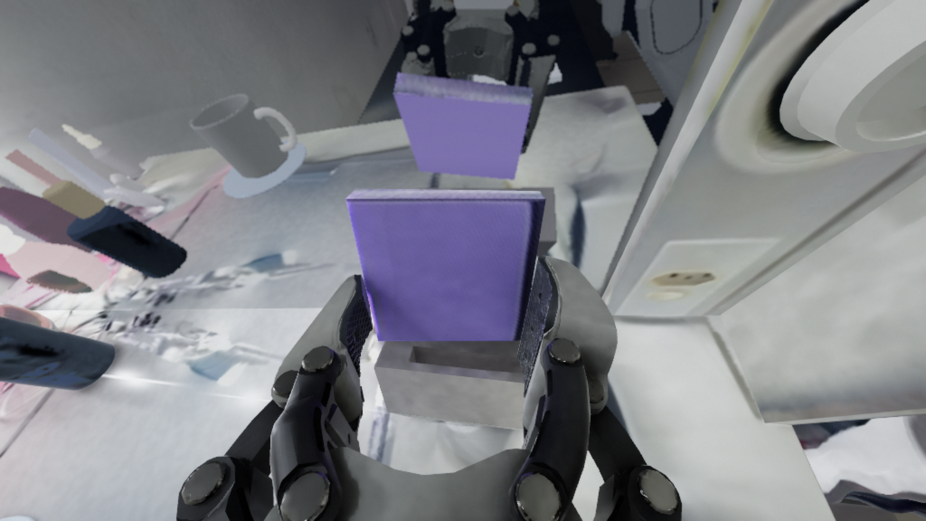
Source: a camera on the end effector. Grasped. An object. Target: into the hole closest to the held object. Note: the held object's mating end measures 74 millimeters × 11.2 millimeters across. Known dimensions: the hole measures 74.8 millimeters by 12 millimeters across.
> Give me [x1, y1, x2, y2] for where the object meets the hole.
[370, 190, 660, 480]
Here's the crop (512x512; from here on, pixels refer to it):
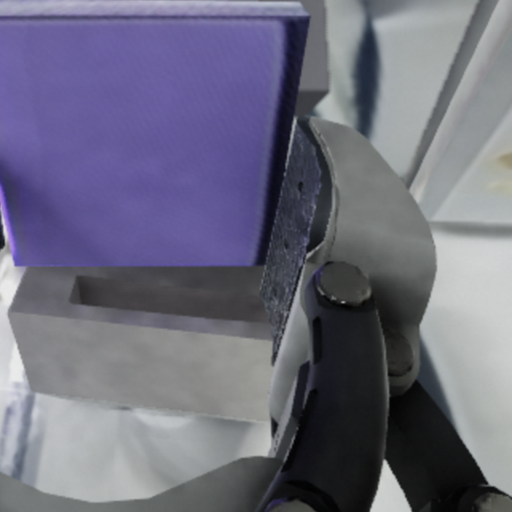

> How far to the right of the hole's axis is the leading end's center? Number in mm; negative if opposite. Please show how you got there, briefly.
Leading end at (142, 254), hole at (175, 299)
Gap along the axis ≈ 34.1 mm
Pushed straight in, it lands at (145, 321)
Its miss has a component of 31.0 px left
Scale that way ≈ 2.9 px/mm
Offset = 31.0 / 2.9 = 10.7 mm
Final answer: -10.7

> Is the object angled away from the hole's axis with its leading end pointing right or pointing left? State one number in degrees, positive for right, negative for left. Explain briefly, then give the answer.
Leading end at (142, 254)
50 mm back along its center line: (139, 117)
If it were straight, that would be at (136, 118)
The difference has a component of 2.3 px right
At about 4.15 px/mm, that's 2.3 / 4.15 = 0.6 mm
Its rear end leans asin(0.6 / 50) = 1° that way, so its leading end points left
Final answer: -1

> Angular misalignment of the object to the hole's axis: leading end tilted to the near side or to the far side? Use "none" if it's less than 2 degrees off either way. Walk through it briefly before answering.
Leading end at (142, 254)
50 mm back along its center line: (139, 117)
If it were straight, that would be at (136, 118)
The difference has a component of 0.5 px to the far side
At about 2.39 px/mm, that's 0.5 / 2.39 = 0.2 mm
Its rear end leans asin(0.2 / 50) = 0° that way
Final answer: none

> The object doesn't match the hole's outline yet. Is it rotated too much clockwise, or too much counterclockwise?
It's rotated too much counterclockwise.

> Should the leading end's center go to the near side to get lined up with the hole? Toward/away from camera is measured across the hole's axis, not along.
No

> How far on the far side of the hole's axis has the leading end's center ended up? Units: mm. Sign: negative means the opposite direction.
-8.2

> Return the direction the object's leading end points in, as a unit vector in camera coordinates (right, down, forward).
[-0.01, 0.81, 0.58]
